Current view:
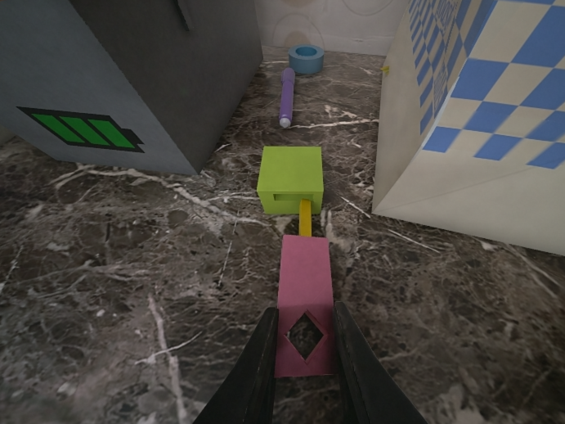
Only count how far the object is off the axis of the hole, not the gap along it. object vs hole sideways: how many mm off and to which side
8.1 mm, right
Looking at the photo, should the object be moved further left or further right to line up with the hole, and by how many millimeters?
Further left, 8.1 mm
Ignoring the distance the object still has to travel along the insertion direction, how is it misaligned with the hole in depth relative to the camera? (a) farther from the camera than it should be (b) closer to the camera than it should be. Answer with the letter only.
a
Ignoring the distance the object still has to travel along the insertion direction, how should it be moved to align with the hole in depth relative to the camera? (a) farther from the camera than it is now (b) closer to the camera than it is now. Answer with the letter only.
b
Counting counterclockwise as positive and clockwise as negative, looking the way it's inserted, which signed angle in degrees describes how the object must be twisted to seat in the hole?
11.1°
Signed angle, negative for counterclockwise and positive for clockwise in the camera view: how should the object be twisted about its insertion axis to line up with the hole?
-11.1°
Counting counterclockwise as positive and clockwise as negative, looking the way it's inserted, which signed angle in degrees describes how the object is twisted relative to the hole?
-11.1°
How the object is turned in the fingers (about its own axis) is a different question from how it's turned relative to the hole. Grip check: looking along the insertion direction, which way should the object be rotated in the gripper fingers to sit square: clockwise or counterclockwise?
Counterclockwise
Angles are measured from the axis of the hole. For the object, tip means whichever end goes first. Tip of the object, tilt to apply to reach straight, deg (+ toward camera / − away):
5.8°
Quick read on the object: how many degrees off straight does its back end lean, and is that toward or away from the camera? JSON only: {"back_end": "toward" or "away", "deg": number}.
{"back_end": "toward", "deg": 5.8}
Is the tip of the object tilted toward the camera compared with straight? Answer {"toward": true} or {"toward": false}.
{"toward": false}
